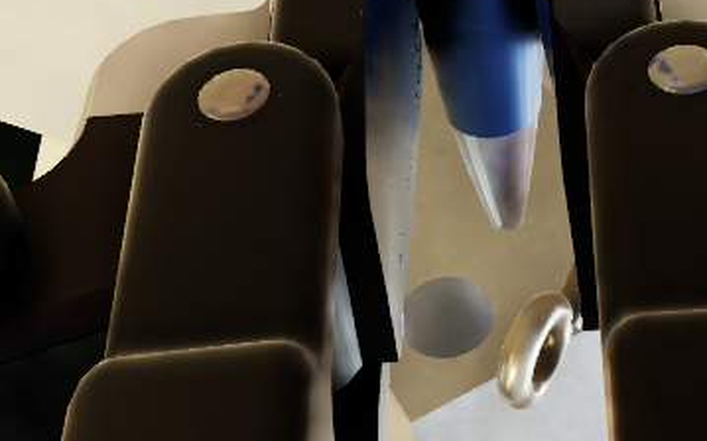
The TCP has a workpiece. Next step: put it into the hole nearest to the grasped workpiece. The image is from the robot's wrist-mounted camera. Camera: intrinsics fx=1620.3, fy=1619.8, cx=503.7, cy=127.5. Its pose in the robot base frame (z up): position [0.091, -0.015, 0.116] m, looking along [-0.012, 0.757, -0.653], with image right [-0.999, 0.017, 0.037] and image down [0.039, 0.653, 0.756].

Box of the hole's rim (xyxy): [398, 276, 495, 358]
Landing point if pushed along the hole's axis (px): (524, 339)

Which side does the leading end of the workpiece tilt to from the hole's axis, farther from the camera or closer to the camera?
Closer

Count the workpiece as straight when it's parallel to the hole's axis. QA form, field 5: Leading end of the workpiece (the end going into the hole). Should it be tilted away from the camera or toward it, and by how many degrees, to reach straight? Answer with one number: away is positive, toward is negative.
6°
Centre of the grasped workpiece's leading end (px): (507, 222)
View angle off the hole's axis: 35°
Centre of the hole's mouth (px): (446, 316)

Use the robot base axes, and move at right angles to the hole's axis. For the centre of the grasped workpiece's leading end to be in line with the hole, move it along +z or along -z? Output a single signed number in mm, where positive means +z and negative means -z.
-4
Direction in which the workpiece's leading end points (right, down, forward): [0.09, 0.72, 0.69]

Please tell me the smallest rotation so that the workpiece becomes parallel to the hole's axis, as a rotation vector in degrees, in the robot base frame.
[-6, 0, 0]

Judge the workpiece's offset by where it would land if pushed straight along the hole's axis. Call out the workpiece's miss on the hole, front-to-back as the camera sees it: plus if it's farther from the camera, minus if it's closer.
-5 mm

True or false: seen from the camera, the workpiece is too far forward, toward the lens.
True

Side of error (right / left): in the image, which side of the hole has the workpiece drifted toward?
Right

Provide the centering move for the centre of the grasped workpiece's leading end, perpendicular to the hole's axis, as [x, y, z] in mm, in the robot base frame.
[8.0, 0.6, -3.6]

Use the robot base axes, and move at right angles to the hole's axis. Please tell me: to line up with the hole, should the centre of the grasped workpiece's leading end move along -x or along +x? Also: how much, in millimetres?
8 mm +x
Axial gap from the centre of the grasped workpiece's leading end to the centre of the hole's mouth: 20 mm
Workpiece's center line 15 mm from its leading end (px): (492, 105)
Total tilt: 6°
